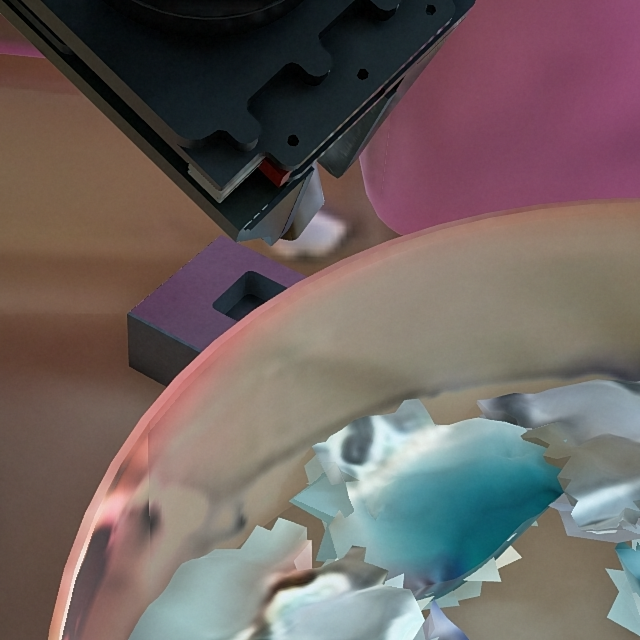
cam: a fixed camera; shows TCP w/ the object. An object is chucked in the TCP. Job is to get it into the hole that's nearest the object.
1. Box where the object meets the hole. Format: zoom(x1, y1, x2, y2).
zoom(120, 110, 420, 410)
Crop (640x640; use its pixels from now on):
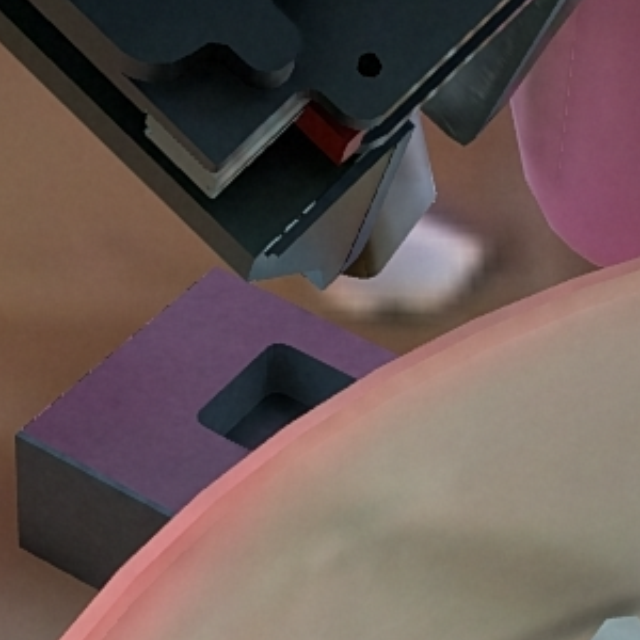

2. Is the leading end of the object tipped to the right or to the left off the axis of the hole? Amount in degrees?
13 deg right

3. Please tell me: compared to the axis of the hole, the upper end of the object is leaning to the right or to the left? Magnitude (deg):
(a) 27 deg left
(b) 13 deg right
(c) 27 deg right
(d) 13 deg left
d

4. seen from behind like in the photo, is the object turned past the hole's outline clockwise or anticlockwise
anticlockwise

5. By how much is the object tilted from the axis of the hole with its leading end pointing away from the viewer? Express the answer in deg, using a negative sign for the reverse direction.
-4

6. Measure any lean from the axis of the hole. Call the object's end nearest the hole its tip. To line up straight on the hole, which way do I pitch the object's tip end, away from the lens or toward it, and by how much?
Away from the lens, 4°

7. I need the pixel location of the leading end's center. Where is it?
(336, 221)

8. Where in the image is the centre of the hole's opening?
(303, 414)

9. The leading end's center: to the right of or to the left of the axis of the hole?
right

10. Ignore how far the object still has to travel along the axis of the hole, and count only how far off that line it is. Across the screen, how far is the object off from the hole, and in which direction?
2.9 mm to the right

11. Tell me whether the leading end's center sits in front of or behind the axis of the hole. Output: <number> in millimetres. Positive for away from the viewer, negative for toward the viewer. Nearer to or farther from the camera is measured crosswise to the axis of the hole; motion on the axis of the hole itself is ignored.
-0.5

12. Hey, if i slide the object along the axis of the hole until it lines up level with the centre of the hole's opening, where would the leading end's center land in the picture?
(324, 417)

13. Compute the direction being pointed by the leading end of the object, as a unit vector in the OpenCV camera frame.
[0.16, 0.77, 0.62]

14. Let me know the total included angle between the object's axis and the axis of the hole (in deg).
14
